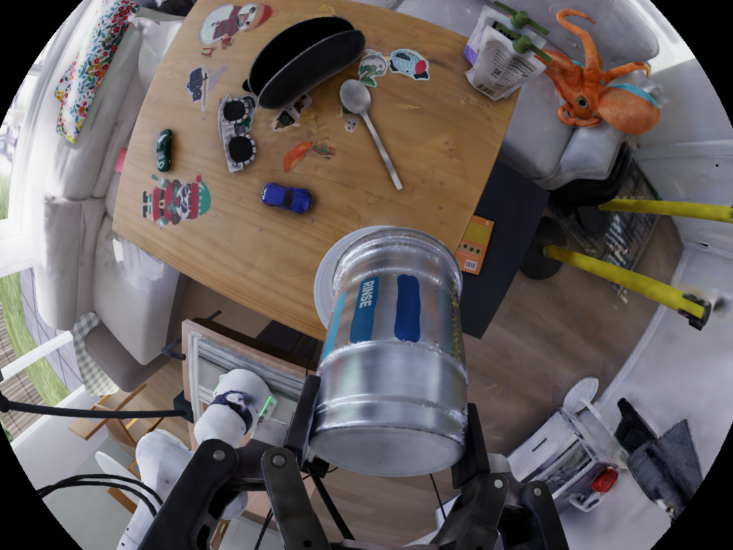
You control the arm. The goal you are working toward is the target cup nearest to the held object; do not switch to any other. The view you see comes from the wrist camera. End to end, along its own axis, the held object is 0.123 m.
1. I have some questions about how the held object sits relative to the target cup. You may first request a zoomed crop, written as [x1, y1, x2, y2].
[140, 120, 560, 540]
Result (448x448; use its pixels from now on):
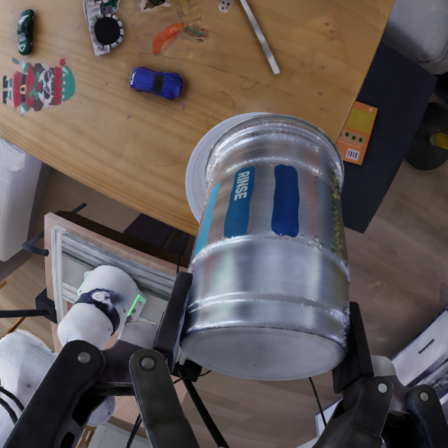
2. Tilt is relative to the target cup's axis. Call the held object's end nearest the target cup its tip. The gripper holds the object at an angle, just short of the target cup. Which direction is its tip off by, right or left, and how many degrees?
Right, 4.5 degrees
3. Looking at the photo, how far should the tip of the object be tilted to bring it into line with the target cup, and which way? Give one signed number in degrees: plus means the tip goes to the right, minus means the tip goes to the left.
-4.5°
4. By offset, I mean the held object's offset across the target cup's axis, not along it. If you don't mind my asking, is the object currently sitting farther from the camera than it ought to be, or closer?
closer
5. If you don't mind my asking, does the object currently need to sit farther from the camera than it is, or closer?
farther
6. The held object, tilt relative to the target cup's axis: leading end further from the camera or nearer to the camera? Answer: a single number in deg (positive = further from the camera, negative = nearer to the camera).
-18.4
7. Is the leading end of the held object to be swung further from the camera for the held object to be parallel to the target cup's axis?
yes
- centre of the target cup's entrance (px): (258, 188)
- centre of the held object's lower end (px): (274, 178)
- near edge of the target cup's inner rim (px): (253, 116)
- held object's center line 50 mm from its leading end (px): (271, 231)
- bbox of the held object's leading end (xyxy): [205, 113, 343, 228]
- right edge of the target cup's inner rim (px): (329, 184)
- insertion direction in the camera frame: [0.06, -0.24, 0.97]
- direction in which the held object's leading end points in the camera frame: [0.11, -0.54, 0.84]
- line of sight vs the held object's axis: 35.2°
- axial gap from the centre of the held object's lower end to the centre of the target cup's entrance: 23.3 mm
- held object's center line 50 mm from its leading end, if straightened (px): (278, 206)
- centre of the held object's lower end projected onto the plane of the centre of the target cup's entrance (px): (272, 169)
